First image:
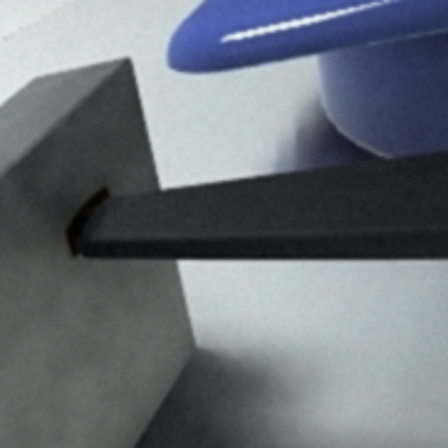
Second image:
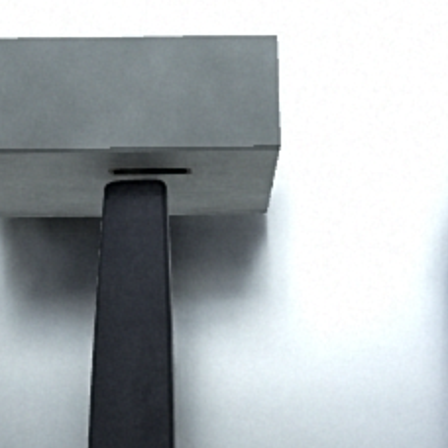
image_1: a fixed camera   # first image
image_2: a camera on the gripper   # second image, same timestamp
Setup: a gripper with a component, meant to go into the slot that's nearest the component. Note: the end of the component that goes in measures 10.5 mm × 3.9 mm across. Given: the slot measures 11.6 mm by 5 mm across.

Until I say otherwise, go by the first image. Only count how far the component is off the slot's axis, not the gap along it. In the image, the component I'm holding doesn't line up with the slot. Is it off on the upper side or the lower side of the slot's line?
lower
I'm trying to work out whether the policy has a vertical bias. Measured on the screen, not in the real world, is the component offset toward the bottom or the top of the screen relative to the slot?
Bottom
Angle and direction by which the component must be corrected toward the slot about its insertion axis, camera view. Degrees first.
5° clockwise
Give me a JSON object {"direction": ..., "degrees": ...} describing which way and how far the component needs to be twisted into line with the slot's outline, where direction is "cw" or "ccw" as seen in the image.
{"direction": "cw", "degrees": 5}
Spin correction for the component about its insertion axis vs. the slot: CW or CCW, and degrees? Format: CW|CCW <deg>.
CW 5
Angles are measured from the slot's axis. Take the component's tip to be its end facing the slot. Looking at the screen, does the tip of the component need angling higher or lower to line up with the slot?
Higher
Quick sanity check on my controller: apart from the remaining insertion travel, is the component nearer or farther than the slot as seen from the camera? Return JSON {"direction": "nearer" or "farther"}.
{"direction": "nearer"}
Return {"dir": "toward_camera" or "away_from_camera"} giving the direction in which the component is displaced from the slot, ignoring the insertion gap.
{"dir": "toward_camera"}
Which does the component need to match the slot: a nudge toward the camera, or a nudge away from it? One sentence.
It needs a nudge away from the camera.
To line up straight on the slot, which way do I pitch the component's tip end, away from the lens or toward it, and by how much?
Toward the lens, 2°
